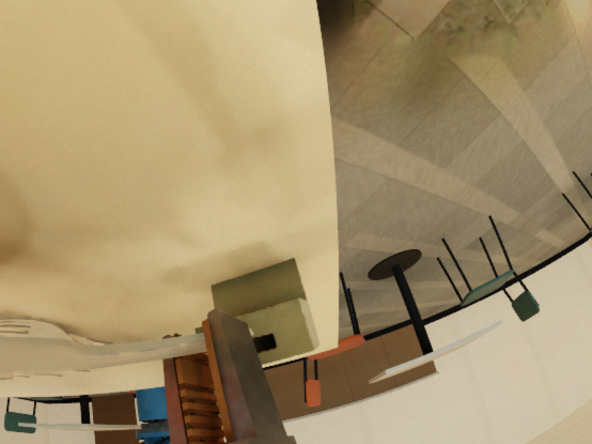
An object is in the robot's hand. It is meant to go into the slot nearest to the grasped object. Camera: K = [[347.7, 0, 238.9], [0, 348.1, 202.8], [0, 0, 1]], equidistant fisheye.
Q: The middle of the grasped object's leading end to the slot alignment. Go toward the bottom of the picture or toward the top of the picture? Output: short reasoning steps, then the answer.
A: Leading end at (249, 333), slot at (258, 344)
Gap along the axis ≈ 9.1 mm
Pushed straight in, it lands at (255, 332)
Its miss has a component of 12.0 px toward the top of the picture
Scale that way ≈ 2.36 px/mm
Offset = 12.0 / 2.36 = 5.1 mm
Final answer: Down

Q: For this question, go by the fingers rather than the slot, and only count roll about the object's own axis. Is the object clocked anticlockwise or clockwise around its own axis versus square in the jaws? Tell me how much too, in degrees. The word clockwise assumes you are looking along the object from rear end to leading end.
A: 8 degrees anticlockwise

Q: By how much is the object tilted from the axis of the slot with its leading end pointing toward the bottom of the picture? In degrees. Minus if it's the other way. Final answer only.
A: -3

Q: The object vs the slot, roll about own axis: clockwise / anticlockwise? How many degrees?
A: 18 degrees anticlockwise

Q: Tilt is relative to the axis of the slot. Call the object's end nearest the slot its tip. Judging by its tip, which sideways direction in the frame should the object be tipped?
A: Left

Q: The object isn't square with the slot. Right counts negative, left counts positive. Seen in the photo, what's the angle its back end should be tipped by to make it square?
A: -11°
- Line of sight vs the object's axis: 27 degrees
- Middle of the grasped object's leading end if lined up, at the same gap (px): (252, 346)
